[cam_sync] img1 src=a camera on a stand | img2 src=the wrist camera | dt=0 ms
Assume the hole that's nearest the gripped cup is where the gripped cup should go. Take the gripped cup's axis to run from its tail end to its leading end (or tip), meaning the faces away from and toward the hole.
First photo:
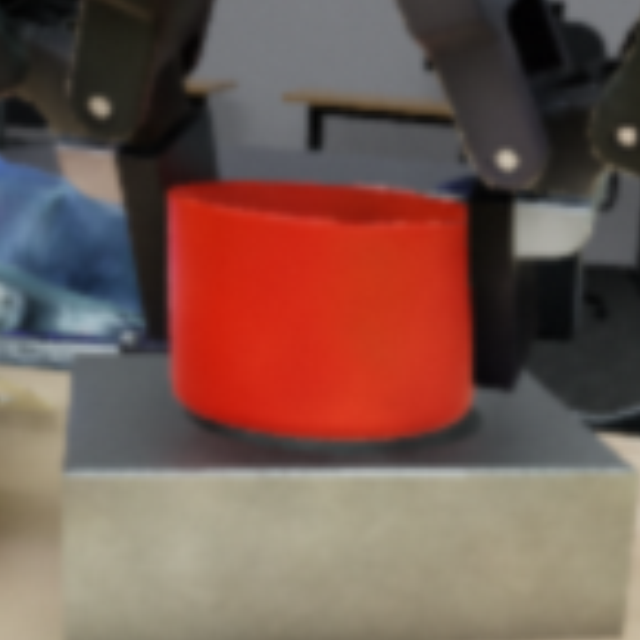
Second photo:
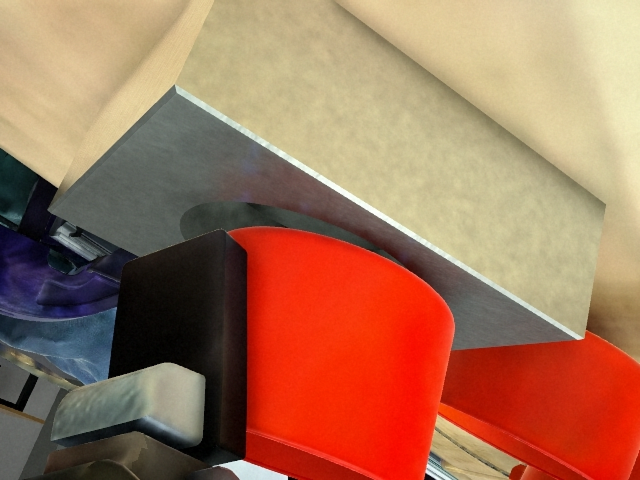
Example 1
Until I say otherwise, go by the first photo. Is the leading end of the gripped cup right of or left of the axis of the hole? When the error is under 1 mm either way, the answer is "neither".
Left

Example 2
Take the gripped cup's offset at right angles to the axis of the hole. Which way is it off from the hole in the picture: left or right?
Left
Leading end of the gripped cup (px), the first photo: (324, 404)
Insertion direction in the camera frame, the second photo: [0.29, -0.87, 0.39]
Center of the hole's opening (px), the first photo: (336, 411)
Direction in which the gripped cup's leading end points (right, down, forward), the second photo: [0.30, -0.87, 0.39]
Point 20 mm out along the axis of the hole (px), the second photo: (268, 357)
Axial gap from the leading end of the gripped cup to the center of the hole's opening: 3.5 mm
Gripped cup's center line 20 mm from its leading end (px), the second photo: (300, 379)

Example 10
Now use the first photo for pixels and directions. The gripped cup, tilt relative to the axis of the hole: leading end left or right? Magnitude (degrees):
0°
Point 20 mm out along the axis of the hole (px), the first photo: (340, 301)
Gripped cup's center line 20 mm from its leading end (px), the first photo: (329, 290)

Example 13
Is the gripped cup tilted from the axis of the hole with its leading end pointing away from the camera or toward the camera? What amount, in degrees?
0°

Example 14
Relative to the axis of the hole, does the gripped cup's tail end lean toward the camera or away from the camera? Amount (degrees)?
0°

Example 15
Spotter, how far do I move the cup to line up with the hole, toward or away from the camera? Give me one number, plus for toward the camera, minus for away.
-9.6 mm

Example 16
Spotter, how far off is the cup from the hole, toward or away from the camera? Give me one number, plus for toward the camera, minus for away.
+9.6 mm
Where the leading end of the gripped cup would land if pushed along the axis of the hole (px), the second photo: (336, 268)
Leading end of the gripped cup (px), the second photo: (331, 284)
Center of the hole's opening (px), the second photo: (299, 268)
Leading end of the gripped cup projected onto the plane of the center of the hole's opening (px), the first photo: (323, 424)

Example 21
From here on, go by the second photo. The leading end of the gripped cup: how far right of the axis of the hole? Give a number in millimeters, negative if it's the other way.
+7.3
